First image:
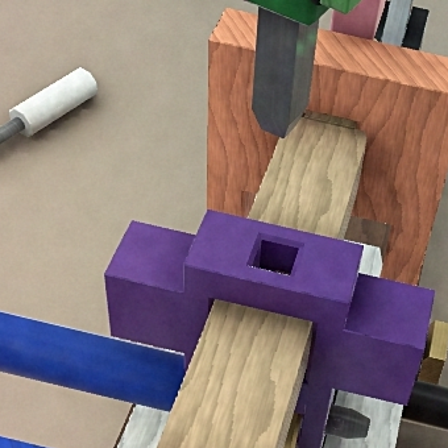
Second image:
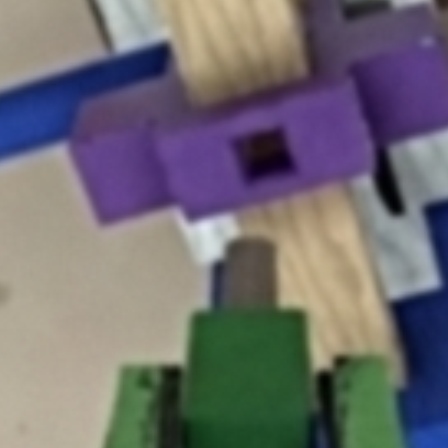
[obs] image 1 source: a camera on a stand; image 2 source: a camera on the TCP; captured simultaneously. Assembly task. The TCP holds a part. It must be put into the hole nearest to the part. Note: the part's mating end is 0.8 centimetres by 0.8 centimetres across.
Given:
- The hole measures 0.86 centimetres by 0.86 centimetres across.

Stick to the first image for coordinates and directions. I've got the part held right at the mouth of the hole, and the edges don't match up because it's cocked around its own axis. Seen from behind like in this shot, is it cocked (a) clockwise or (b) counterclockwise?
a
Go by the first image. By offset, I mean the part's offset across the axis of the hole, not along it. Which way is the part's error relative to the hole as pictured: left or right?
Left
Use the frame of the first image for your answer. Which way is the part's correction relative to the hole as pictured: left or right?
Right
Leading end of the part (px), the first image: (278, 127)
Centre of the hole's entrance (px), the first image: (275, 254)
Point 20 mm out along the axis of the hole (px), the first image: (282, 185)
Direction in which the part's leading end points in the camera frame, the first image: [-0.13, 0.64, 0.76]
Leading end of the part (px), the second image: (251, 250)
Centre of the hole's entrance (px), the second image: (265, 156)
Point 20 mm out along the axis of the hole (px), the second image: (265, 209)
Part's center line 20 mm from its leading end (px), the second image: (250, 321)
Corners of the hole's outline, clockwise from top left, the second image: (231, 140), (282, 125), (298, 171), (248, 185)
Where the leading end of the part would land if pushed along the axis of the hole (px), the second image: (253, 155)
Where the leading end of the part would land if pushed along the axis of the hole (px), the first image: (267, 249)
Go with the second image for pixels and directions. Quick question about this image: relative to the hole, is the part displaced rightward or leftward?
It's displaced leftward.
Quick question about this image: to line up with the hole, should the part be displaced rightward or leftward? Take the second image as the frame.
It should be displaced rightward.
